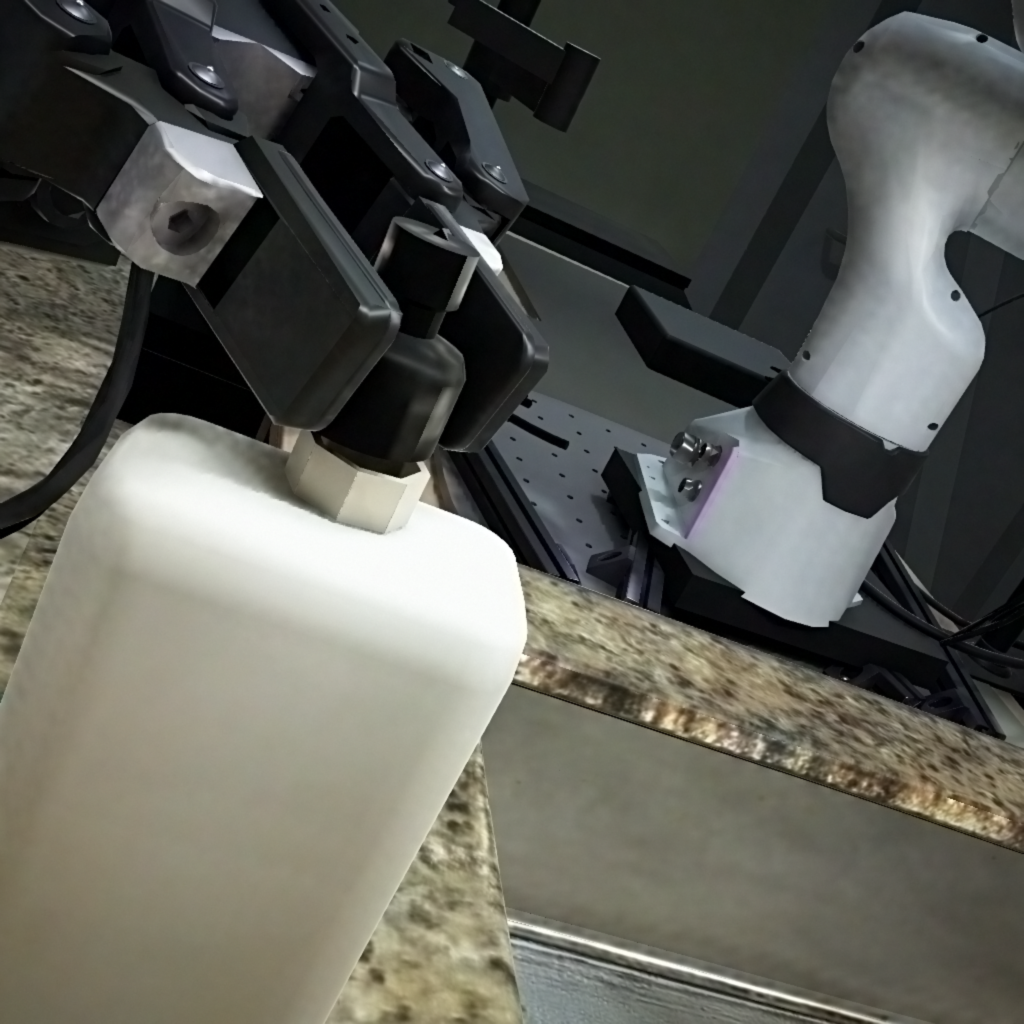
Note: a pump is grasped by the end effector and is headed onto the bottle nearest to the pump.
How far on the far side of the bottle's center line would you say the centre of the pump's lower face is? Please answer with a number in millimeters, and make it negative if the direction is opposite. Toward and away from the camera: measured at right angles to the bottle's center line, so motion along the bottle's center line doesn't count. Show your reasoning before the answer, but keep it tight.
Bottom at (358, 426), bottle at (368, 447)
Gap along the axis ≈ 1.8 mm
Pushed straight on, it lands at (353, 437)
Its miss has a component of 3.2 px further from the camera
Scale that way ≈ 2.45 px/mm
Offset = 3.2 / 2.45 = 1.3 mm
So: 1.3
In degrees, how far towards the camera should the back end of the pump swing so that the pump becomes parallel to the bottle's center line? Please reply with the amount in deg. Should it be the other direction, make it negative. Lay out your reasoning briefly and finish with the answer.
If it were straight, the pump would be seen about 69° from end-on
It's seen about 70° from end-on
Its back end leans 70 - 69 = 1° further from the camera, so its bottom points nearer to the camera
So: 1
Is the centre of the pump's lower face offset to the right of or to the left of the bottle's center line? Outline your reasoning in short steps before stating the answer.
Bottom at (358, 426), bottle at (368, 447)
Gap along the axis ≈ 1.8 mm
Pushed straight on, it lands at (353, 437)
Its miss has a component of 17.8 px to the left
Scale that way ≈ 6.86 px/mm
Offset = 17.8 / 6.86 = 2.6 mm
So: left
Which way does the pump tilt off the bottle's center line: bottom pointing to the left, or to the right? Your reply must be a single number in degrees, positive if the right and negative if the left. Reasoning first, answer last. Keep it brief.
Bottom at (358, 426)
30 mm back along its center line: (437, 239)
If it were straight, that would be at (441, 241)
The difference has a component of 5.3 px to the left
At about 7.29 px/mm, that's 5.3 / 7.29 = 0.7 mm
Its back end leans asin(0.7 / 30) = 1° that way, so its bottom points to the right
So: 1
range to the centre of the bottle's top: 18.7 cm
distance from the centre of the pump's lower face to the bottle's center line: 2.9 mm
